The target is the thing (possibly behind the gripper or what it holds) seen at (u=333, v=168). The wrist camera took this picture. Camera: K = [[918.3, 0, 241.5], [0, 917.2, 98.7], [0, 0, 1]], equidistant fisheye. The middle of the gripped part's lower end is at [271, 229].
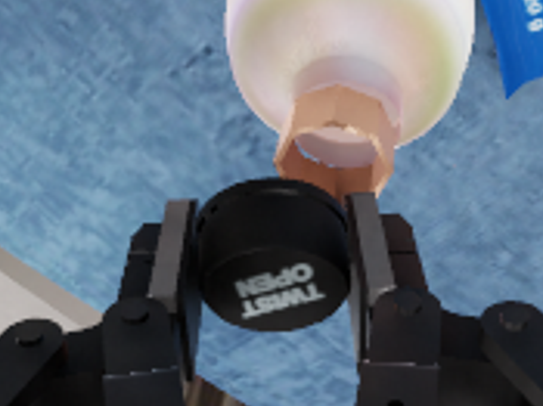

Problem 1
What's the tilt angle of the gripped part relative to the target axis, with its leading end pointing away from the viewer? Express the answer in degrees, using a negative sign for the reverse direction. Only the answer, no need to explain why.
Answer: -4
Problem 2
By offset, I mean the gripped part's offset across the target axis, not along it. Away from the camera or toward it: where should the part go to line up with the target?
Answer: Toward it
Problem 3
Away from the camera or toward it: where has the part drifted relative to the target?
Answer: Away from it
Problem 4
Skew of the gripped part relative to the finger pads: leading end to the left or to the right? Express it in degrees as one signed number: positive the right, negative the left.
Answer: 0
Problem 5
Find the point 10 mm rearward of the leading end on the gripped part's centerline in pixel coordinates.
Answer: [272, 266]
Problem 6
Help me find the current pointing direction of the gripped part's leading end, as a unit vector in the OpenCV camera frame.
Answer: [0.00, -0.67, 0.74]
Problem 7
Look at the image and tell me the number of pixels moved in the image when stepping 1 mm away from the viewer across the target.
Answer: 3.3
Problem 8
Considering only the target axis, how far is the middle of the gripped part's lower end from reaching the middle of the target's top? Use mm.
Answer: 19 mm
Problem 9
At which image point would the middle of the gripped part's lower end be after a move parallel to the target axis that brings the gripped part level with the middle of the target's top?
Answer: [284, 171]
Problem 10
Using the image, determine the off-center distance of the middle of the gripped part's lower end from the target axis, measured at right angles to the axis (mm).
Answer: 11
